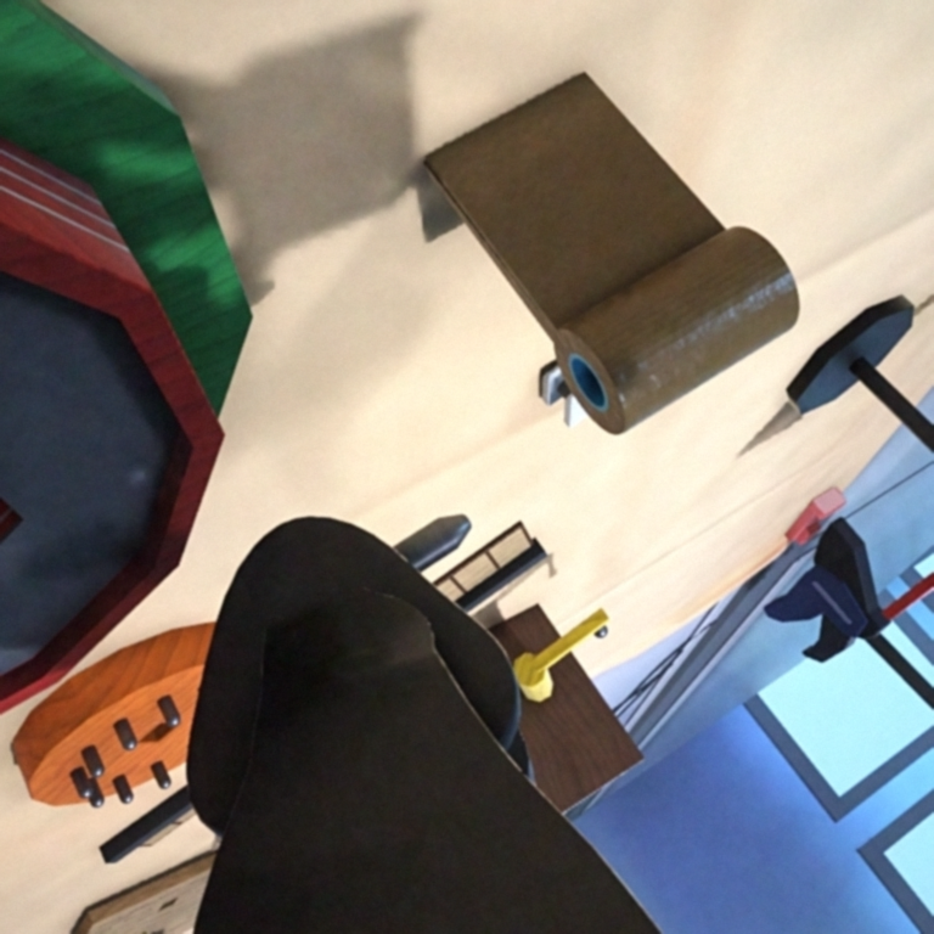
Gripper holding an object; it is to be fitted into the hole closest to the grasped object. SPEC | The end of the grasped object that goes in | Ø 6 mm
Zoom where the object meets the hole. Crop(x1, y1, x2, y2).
crop(350, 220, 730, 600)
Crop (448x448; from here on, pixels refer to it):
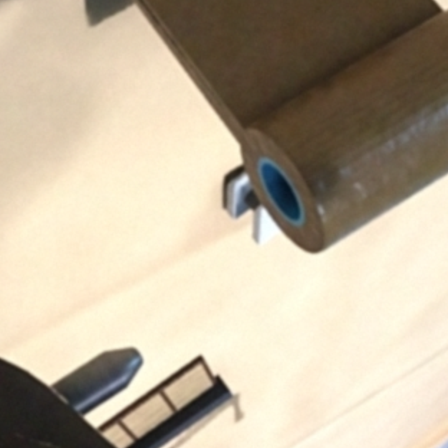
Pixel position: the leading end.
(139, 354)
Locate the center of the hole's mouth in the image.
(280, 192)
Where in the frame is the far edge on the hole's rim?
(272, 198)
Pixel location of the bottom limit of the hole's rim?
(298, 220)
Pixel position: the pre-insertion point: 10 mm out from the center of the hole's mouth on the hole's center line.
(224, 225)
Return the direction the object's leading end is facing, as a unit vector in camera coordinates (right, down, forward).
[0.83, -0.52, 0.21]
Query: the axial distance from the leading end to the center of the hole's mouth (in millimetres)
31.5 mm
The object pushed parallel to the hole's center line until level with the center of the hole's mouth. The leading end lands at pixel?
(325, 238)
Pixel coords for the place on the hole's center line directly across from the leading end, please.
(99, 301)
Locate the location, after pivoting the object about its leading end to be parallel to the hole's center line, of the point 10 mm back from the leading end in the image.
(77, 392)
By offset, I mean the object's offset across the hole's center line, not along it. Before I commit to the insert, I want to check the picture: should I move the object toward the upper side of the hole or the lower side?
Move it toward the upper side in the picture.
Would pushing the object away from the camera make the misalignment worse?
No
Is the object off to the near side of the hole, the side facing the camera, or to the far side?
near
